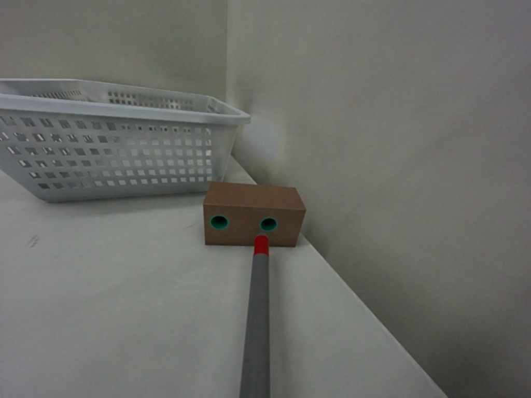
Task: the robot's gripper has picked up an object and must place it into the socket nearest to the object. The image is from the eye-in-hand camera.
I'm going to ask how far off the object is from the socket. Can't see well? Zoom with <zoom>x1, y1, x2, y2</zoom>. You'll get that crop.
<zoom>200, 180, 300, 280</zoom>
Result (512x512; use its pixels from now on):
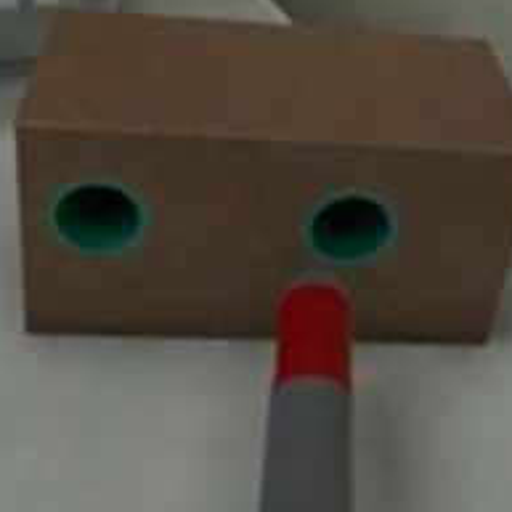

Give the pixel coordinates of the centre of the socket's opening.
[350, 229]

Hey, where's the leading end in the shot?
[316, 284]

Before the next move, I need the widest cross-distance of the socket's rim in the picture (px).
80 px

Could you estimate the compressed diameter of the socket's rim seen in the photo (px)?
62 px

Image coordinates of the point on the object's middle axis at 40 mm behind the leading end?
[307, 485]

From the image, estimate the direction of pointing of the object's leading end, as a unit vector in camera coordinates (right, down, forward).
[0.01, -0.46, 0.89]

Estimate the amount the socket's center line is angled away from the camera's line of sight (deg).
40°

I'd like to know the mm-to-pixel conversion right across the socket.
5.6

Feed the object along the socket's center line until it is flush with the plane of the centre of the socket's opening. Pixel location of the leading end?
[310, 229]

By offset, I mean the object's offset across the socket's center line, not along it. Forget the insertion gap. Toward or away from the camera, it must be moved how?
Away from the camera

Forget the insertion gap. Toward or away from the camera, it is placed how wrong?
Too much toward the camera

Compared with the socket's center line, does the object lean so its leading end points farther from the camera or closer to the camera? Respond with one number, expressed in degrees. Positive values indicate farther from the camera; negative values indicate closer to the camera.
5

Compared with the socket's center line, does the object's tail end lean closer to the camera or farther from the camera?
closer

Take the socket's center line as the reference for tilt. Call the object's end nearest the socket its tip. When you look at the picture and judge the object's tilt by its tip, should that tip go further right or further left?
The tip should go further left.

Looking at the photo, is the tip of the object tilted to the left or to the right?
To the right.
